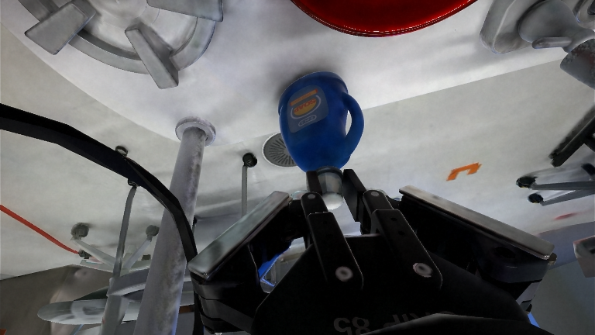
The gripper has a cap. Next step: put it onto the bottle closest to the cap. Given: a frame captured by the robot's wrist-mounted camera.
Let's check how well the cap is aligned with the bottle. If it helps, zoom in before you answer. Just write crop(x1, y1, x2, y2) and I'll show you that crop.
crop(280, 120, 380, 220)
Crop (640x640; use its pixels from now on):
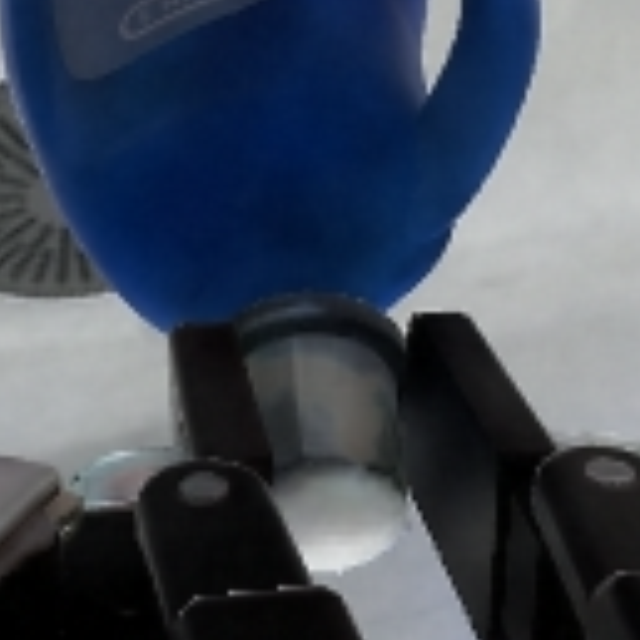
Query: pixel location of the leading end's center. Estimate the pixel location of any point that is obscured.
(303, 369)
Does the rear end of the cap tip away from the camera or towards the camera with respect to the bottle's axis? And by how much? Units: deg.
Towards, 12 deg
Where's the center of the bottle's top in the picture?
(289, 304)
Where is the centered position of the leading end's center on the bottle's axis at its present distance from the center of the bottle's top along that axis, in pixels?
(304, 371)
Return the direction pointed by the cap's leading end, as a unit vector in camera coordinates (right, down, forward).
[0.01, -0.67, 0.75]
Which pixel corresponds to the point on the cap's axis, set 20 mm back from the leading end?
(319, 494)
